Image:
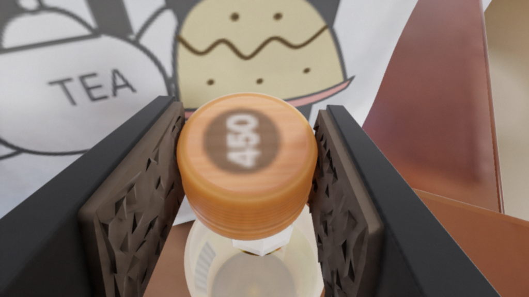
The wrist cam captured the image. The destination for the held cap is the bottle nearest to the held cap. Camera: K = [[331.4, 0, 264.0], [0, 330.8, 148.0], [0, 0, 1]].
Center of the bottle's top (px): (260, 200)

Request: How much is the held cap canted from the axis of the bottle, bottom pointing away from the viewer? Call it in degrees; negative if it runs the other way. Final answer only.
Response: -1
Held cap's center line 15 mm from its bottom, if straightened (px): (248, 150)
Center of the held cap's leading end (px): (248, 182)
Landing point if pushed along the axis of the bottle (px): (248, 212)
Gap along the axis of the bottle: 19.9 mm
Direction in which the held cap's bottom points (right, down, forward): [-0.04, 0.57, 0.82]

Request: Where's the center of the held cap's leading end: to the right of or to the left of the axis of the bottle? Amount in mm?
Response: Left, 3.7 mm

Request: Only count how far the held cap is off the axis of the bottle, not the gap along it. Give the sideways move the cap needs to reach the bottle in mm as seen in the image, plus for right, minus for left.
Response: +3.7 mm

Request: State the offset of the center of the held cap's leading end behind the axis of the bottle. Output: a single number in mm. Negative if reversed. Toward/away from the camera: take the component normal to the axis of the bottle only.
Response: -4.2

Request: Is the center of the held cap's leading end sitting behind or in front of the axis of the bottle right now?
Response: In front
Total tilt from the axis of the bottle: 1 degree
